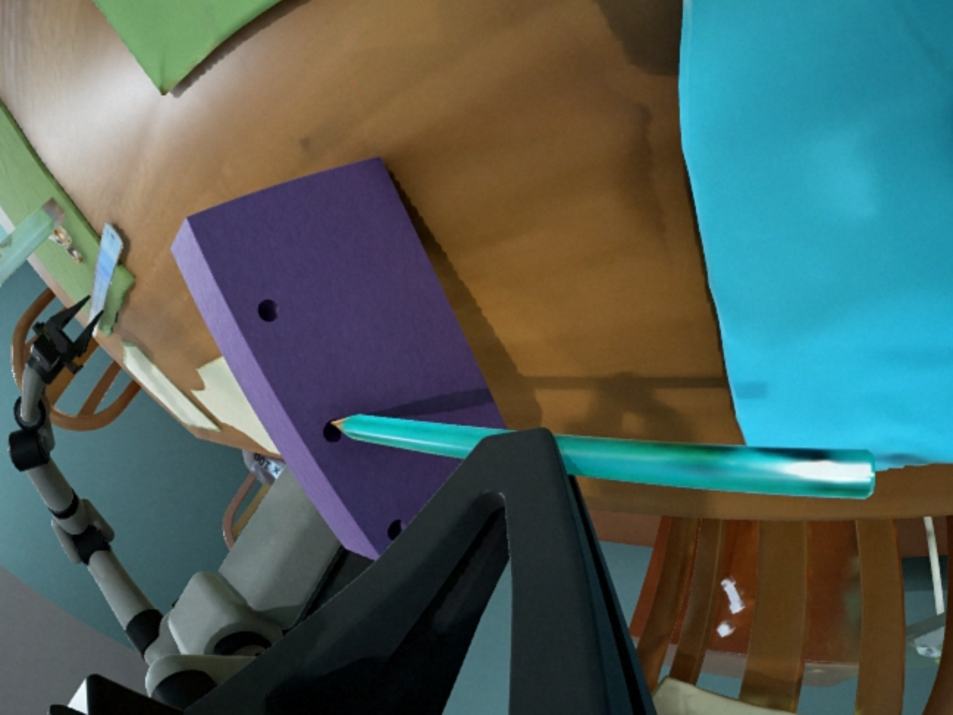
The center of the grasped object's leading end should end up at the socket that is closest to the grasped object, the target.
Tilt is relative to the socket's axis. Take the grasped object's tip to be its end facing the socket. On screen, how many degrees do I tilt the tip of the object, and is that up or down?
5.2°, down
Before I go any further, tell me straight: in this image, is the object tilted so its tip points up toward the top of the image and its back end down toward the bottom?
Yes
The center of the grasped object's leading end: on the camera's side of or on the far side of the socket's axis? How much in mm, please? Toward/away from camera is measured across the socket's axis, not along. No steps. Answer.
Camera's side, 1.6 mm
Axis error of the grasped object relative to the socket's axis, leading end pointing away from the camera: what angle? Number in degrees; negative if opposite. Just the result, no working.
-2.4
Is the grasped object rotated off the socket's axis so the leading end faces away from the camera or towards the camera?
Towards
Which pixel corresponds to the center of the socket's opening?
(334, 430)
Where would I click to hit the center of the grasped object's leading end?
(331, 422)
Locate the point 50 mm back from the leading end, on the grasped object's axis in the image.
(446, 439)
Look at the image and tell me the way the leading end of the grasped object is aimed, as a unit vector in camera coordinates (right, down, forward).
[-0.74, 0.01, 0.68]
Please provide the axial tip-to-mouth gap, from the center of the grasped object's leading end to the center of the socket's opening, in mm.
1.1 mm
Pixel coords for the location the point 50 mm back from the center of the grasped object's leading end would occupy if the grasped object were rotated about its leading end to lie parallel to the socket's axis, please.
(440, 419)
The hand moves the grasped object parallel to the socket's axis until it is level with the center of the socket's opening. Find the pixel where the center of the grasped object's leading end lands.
(330, 422)
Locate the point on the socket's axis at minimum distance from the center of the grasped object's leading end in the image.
(336, 430)
